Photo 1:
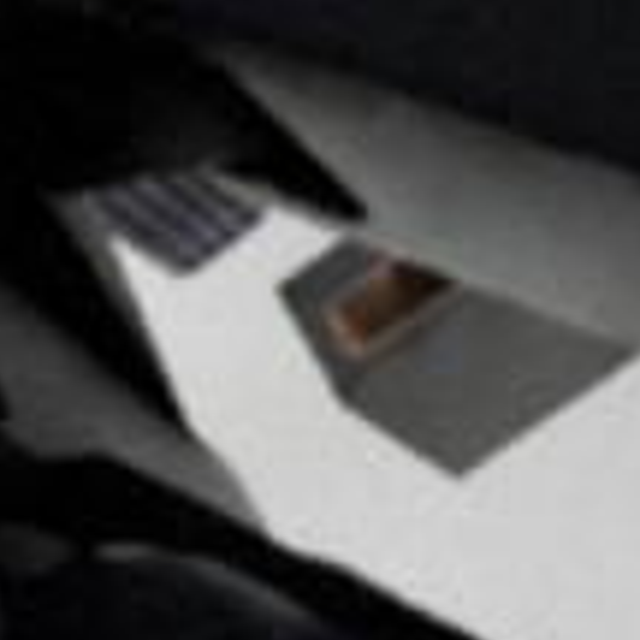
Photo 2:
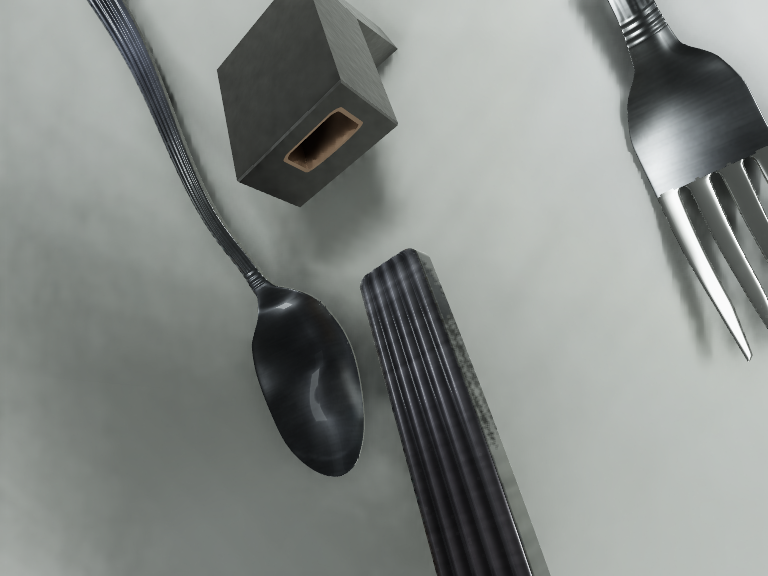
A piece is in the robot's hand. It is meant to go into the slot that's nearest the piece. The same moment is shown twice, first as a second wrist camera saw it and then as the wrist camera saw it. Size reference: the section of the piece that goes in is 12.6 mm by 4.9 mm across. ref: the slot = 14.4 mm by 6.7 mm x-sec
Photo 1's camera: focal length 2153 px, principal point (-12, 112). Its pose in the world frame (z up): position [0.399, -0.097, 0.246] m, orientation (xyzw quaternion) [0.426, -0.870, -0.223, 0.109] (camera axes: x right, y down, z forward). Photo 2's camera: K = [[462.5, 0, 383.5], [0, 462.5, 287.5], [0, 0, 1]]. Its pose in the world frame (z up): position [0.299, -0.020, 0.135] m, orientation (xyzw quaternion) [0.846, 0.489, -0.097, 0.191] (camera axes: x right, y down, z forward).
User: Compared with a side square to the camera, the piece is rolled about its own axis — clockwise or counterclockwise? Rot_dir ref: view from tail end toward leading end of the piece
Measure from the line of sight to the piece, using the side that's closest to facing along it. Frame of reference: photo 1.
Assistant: Clockwise
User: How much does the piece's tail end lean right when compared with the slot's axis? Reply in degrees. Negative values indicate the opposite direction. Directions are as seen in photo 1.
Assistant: 1
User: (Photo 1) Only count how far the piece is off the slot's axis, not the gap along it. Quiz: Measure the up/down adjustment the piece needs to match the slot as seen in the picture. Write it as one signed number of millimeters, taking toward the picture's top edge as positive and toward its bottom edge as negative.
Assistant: +3.5 mm
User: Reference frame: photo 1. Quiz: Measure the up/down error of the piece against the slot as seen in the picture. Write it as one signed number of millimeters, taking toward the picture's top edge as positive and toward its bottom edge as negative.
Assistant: -3.5 mm
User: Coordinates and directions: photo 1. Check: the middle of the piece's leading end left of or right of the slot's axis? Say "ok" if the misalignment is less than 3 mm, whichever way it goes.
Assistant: Left
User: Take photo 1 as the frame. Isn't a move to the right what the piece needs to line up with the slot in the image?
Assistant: Yes
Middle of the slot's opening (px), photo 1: (398, 291)
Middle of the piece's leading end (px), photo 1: (218, 232)
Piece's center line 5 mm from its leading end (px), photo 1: (195, 213)
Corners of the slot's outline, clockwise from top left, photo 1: (330, 305), (437, 228), (468, 275), (358, 353)
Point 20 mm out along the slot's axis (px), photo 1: (319, 228)
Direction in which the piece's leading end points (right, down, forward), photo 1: [0.53, 0.40, 0.75]
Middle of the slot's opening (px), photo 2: (322, 142)
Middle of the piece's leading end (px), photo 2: (391, 265)
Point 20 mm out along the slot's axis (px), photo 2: (347, 227)
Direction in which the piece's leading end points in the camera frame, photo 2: [-0.26, -0.88, 0.40]
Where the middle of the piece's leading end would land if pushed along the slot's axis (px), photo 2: (343, 118)
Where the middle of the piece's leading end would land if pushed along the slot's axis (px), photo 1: (353, 331)
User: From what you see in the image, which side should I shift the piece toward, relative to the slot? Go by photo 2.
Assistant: The left
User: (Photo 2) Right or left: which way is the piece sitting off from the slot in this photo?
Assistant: right
